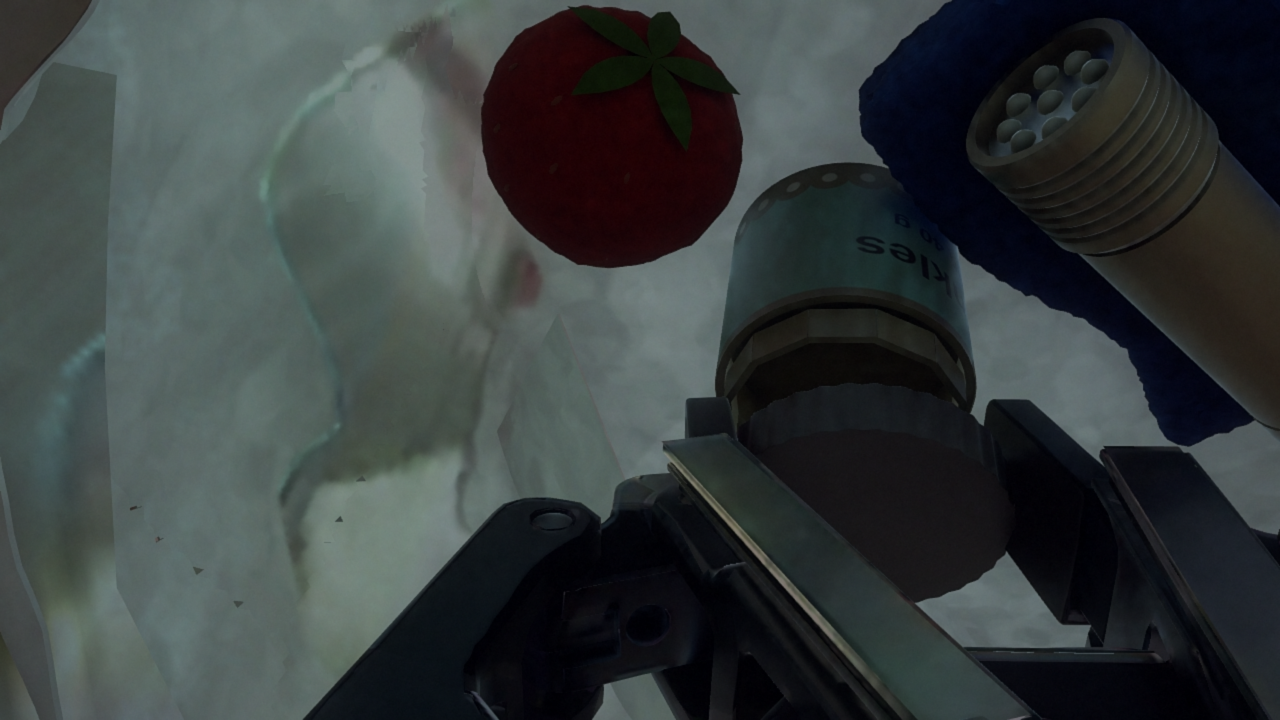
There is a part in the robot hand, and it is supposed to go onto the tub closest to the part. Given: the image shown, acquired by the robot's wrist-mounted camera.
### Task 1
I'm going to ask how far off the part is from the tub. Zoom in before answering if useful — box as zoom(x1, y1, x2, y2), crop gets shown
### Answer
zoom(620, 240, 1080, 700)
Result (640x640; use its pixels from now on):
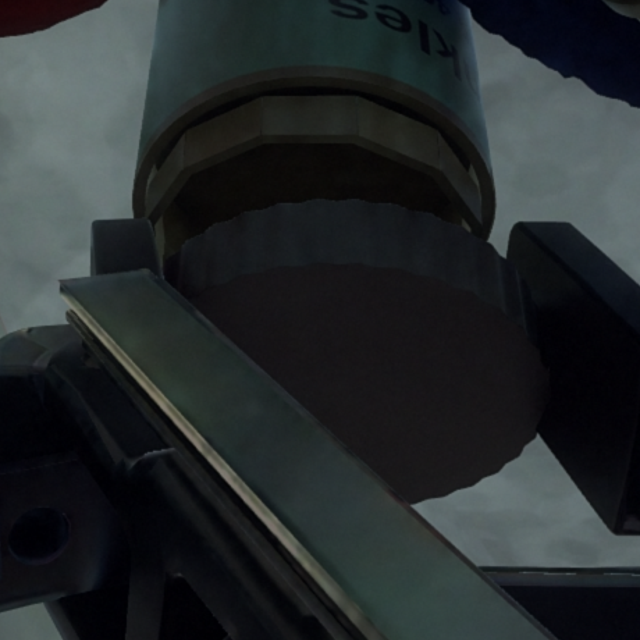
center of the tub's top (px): (308, 256)
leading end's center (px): (333, 335)
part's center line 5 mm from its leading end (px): (334, 367)
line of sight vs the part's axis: 50.7°
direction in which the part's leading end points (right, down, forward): [0.15, -0.69, 0.71]
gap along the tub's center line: 8.4 mm
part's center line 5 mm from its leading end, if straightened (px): (334, 367)
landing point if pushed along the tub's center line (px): (333, 284)
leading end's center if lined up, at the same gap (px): (308, 307)
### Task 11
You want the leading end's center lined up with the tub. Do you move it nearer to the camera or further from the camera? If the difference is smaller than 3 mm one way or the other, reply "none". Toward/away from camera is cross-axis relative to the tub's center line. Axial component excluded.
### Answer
nearer
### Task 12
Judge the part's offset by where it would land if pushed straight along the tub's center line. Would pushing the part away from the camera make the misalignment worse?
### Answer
Yes
